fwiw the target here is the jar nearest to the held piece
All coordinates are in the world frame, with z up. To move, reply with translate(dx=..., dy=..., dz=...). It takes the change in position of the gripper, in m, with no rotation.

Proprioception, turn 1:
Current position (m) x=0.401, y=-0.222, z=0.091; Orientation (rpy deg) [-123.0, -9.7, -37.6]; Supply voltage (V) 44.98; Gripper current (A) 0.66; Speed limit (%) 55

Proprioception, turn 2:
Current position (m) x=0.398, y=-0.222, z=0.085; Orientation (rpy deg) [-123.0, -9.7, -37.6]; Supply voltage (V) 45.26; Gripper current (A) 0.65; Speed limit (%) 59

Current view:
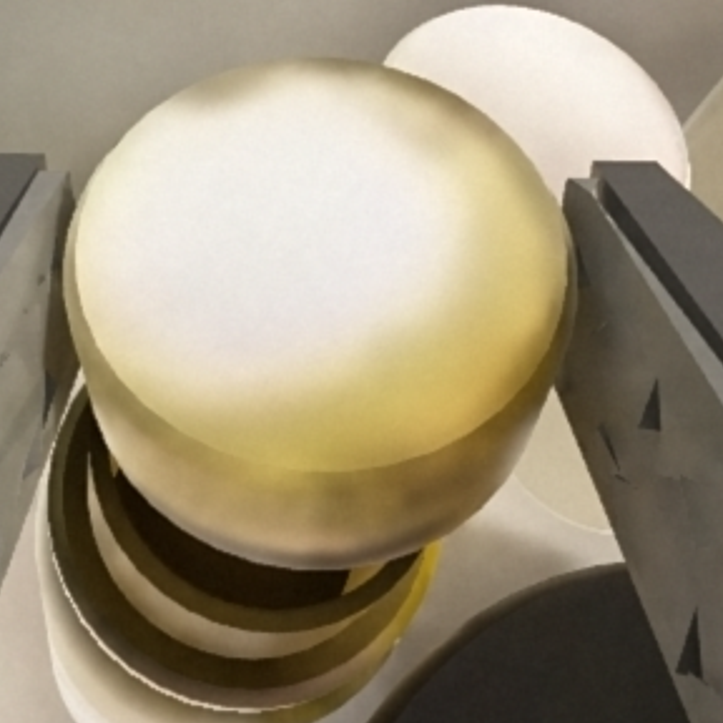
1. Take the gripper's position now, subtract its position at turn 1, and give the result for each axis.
x=-0.003, y=0.000, z=-0.006
